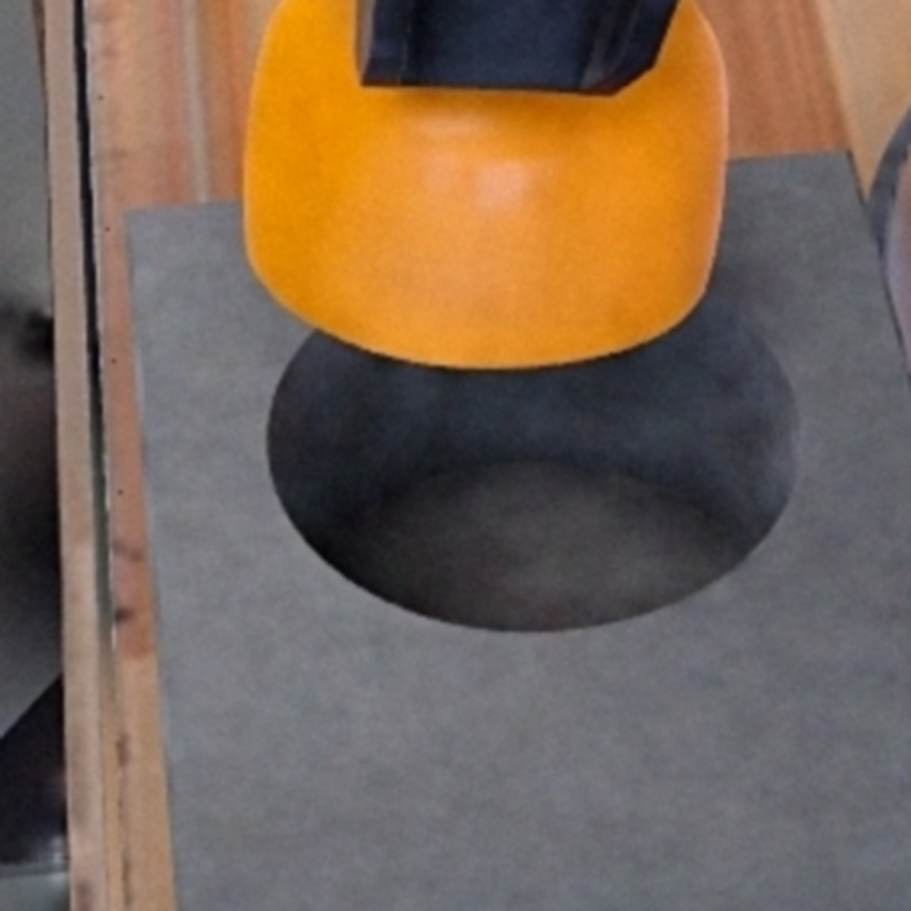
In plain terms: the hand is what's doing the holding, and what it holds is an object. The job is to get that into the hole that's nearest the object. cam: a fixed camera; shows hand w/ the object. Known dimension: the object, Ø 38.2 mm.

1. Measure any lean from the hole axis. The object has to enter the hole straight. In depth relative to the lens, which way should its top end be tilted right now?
Toward the lens

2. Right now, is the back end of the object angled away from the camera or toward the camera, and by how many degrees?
Away from the camera, 16 degrees

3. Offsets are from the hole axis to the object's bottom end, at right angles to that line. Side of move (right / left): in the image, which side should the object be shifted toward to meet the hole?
Right

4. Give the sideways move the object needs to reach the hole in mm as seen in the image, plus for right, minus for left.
+4.7 mm

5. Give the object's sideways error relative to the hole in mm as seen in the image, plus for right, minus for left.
-4.7 mm

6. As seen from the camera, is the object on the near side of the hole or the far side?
far

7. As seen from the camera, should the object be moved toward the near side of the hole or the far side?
near

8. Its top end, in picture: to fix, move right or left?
left

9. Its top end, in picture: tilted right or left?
right
